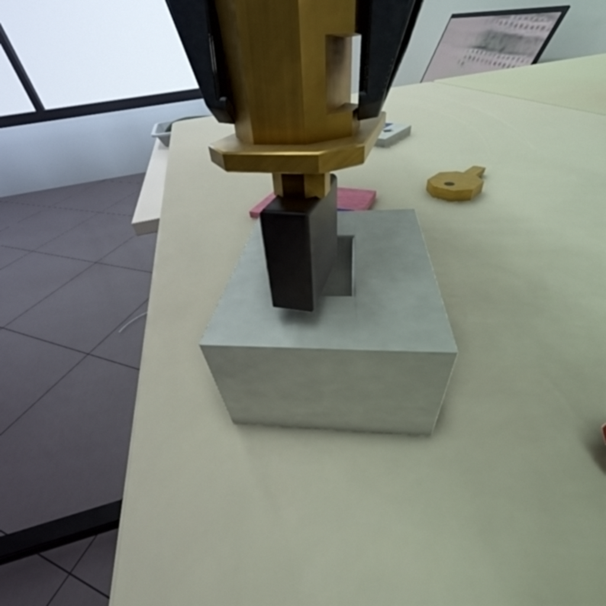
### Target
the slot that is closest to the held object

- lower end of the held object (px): [307, 281]
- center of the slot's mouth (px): [329, 262]
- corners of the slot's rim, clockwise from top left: [310, 236], [354, 235], [354, 295], [299, 294]
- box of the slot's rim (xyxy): [299, 235, 354, 295]
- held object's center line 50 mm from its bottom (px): [292, 21]
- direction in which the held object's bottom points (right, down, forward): [0.06, 0.80, 0.59]
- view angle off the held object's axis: 57 degrees
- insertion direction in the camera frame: [0.09, 0.76, 0.65]
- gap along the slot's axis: 4 mm
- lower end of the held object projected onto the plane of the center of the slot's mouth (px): [308, 293]
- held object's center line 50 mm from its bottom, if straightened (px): [281, 21]
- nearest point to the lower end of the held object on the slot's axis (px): [329, 250]

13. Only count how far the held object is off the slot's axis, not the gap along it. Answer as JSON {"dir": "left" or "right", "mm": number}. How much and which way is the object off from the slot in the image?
{"dir": "left", "mm": 6}

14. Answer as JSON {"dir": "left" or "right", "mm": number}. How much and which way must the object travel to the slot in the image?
{"dir": "right", "mm": 6}

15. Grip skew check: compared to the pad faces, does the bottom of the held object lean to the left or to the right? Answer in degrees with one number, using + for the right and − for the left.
0

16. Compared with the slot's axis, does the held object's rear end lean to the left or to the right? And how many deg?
right, 2 degrees

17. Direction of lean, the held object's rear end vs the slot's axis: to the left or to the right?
right

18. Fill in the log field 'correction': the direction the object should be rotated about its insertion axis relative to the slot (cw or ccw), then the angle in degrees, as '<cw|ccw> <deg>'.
ccw 10

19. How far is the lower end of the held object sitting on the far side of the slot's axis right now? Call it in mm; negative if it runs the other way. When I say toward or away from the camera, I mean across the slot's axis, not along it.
-14

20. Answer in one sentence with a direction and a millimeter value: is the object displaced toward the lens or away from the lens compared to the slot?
It is displaced 14 mm toward the lens.

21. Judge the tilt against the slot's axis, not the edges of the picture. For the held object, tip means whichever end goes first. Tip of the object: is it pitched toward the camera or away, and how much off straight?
Toward, 4°
